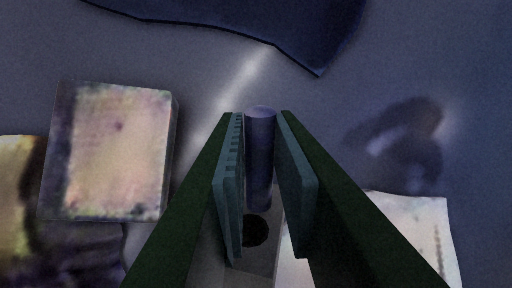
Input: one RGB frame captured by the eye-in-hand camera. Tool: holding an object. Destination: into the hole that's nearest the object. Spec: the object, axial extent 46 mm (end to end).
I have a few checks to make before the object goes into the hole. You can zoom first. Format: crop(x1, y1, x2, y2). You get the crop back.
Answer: crop(170, 80, 350, 260)
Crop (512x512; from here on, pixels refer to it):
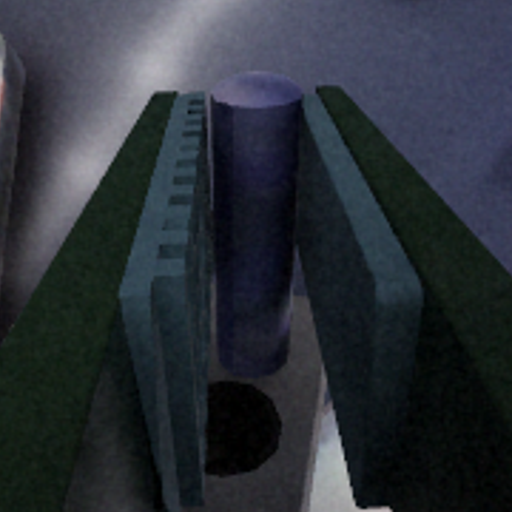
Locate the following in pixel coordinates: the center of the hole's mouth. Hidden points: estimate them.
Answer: [225, 423]
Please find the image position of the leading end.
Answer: [253, 354]
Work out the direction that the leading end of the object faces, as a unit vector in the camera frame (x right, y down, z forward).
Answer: [0.00, 0.90, 0.43]
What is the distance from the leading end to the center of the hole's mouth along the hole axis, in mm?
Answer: 14.3 mm
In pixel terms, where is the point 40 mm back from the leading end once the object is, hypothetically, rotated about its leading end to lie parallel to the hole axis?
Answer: [260, 120]
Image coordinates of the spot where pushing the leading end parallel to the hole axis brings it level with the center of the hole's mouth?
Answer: [251, 421]
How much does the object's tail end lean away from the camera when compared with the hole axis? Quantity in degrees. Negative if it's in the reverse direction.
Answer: -4.9
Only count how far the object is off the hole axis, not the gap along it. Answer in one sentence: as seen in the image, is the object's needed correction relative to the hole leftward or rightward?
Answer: Its needed correction is leftward.
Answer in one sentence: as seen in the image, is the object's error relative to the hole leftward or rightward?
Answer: Its error is rightward.
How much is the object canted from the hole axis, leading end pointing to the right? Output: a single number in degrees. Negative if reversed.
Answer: 1.3
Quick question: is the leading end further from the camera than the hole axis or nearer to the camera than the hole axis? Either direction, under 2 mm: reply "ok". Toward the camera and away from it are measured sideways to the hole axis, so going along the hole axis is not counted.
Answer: ok
